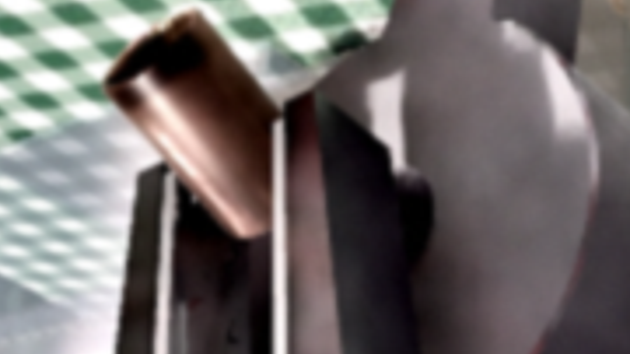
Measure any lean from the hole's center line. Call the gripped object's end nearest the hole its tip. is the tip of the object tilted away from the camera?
no
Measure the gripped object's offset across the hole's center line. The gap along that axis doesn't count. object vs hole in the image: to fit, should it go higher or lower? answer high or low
high
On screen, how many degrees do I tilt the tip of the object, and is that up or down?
19°, up
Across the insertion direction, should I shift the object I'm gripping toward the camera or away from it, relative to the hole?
I should shift it toward the camera.
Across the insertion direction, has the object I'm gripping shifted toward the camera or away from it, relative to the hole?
It has shifted away from the camera.
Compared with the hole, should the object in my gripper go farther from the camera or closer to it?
It should go closer to the camera.
